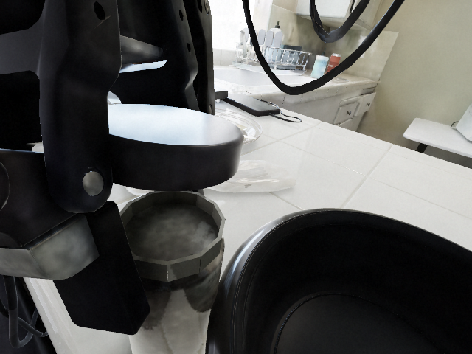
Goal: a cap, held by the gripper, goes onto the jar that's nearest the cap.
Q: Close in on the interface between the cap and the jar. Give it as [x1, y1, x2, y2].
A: [30, 30, 300, 300]
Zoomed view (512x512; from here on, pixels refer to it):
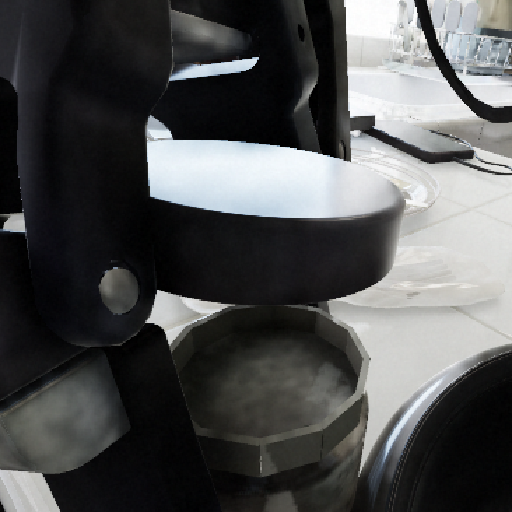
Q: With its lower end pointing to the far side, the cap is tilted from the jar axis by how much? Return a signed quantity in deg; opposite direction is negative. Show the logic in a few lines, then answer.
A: If it were straight, the cap would be seen about 63° from end-on
It's seen about 68° from end-on
Its top leans 68 - 63 = 5° to the far side, so its lower end points to the near side
So: -5
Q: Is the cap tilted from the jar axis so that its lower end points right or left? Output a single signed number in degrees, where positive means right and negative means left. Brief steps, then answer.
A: Lower end at [260, 238]
10 mm back along its center line: [263, 177]
If it were straight, that would be at [259, 179]
The difference has a component of 3.9 px right
At about 6.82 px/mm, that's 3.9 / 6.82 = 0.6 mm
Its top leans asin(0.6 / 10) = 3° that way, so its lower end points left
So: -3
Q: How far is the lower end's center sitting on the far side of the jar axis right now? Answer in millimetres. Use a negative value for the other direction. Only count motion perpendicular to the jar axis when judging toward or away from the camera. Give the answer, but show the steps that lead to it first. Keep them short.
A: Lower end at [260, 238], jar at [269, 359]
Gap along the axis ≈ 24.6 mm
Pushed straight on, it lands at [262, 352]
Its miss has a component of 6.9 px to the far side
Scale that way ≈ 3.52 px/mm
Offset = 6.9 / 3.52 = 2.0 mm
So: 2.0
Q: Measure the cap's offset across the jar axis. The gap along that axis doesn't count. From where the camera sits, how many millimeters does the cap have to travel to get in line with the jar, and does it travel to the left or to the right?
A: 1.2 mm, to the right
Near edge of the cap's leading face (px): [261, 308]
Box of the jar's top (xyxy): [155, 301, 369, 445]
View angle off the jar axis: 48°
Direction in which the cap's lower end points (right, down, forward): [-0.17, 0.89, 0.42]
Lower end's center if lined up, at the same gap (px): [268, 243]
